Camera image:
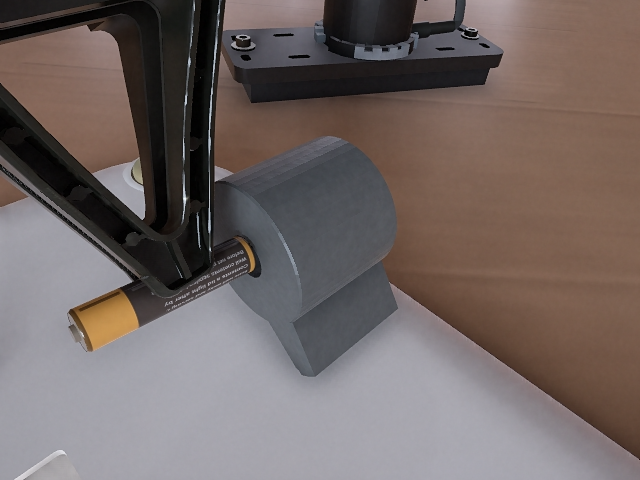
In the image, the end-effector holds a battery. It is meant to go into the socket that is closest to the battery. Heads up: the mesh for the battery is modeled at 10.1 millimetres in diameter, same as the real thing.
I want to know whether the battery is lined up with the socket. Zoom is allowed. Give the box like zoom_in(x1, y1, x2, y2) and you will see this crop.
zoom_in(110, 180, 300, 370)
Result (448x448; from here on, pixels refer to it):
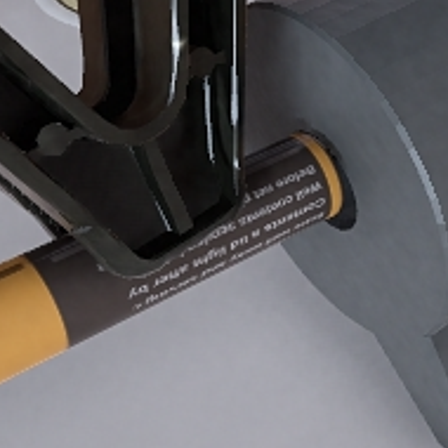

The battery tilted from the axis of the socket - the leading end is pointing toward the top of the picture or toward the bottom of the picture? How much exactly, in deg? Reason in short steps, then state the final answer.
Leading end at [320, 171]
30 mm back along its center line: [67, 290]
If it were straight, that would be at [74, 308]
The difference has a component of 18.4 px toward the top of the picture
At about 10.28 px/mm, that's 18.4 / 10.28 = 1.8 mm
Its rear end leans asin(1.8 / 30) = 3° that way, so its leading end points toward the bottom of the picture
Answer: 3 degrees down

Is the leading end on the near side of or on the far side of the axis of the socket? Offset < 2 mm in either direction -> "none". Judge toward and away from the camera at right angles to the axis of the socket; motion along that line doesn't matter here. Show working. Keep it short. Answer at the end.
Leading end at [320, 171], socket at [321, 181]
Gap along the axis ≈ 1.1 mm
Pushed straight in, it lands at [328, 167]
Its miss has a component of 12.5 px to the near side
Scale that way ≈ 3.73 px/mm
Offset = 12.5 / 3.73 = 3.4 mm
Answer: near side

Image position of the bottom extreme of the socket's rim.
[349, 229]

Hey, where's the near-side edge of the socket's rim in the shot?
[343, 169]

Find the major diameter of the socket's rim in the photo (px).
112

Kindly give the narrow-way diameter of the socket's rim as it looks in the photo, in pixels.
47

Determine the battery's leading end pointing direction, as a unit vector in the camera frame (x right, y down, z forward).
[0.72, -0.37, 0.58]

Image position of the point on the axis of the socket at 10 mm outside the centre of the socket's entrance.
[249, 221]
